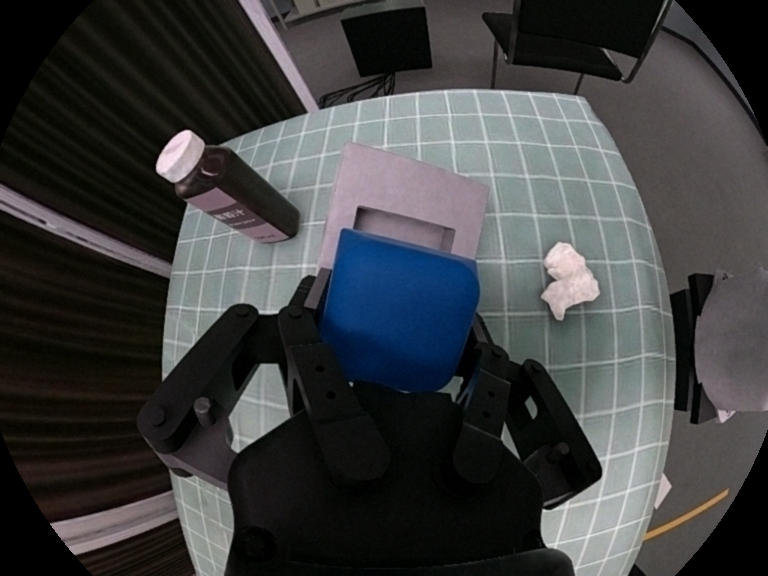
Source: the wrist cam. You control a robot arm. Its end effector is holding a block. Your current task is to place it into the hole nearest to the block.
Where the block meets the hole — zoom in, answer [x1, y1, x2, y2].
[270, 150, 510, 390]
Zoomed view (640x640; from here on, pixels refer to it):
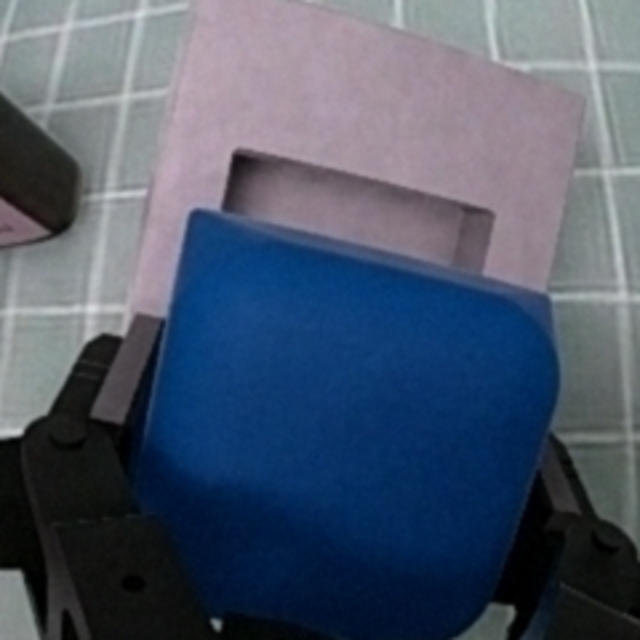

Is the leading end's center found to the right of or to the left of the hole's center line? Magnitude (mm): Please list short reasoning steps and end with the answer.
Leading end at [317, 386], hole at [343, 319]
Gap along the axis ≈ 18.7 mm
Pushed straight in, it lands at [294, 366]
Its miss has a component of 49.1 px left
Scale that way ≈ 4.01 px/mm
Offset = 49.1 / 4.01 = 12.2 mm
Answer: 12.2 mm left

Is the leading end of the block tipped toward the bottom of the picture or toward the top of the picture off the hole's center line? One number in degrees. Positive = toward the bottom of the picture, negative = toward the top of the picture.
2

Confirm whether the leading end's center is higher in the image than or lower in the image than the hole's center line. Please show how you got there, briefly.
Leading end at [317, 386], hole at [343, 319]
Gap along the axis ≈ 18.7 mm
Pushed straight in, it lands at [294, 366]
Its miss has a component of 44.5 px toward the bottom of the picture
Scale that way ≈ 4.09 px/mm
Offset = 44.5 / 4.09 = 10.9 mm
Answer: lower
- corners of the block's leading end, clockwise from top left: [204, 207], [491, 277], [416, 543], [146, 490]
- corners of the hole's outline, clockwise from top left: [234, 146], [496, 211], [435, 467], [177, 437]
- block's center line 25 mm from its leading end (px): [328, 417]
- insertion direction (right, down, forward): [-0.27, -0.23, 0.94]
